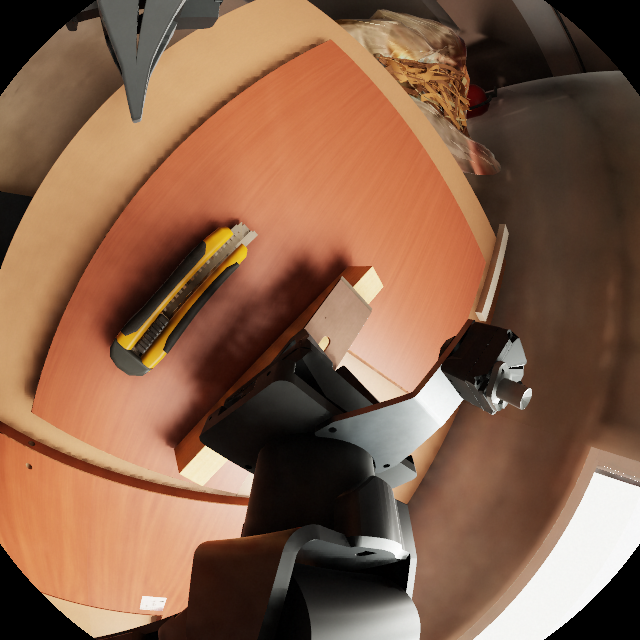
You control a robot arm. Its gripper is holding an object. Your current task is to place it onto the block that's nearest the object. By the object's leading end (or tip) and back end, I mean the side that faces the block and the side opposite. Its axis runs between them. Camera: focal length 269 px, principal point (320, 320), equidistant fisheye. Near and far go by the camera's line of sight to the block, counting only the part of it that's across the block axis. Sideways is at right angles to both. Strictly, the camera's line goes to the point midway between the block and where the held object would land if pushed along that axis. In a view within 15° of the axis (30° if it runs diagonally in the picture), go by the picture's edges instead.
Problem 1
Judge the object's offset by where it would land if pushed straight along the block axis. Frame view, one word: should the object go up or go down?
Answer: down
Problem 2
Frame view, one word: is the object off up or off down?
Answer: up
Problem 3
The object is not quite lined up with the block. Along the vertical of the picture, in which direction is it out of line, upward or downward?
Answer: Upward
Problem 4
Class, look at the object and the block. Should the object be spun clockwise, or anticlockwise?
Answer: clockwise
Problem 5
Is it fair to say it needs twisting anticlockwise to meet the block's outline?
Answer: No
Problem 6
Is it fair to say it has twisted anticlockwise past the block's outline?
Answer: Yes
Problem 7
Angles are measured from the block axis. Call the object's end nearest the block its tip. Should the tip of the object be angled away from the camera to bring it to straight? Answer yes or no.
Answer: no
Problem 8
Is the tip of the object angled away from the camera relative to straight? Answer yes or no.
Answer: yes
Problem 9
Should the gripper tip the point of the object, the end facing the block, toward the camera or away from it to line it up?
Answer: Toward the camera
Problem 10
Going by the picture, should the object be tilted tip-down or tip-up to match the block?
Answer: tip-up
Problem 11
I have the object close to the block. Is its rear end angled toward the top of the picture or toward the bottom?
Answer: Top
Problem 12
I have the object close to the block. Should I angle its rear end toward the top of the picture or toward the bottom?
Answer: Bottom
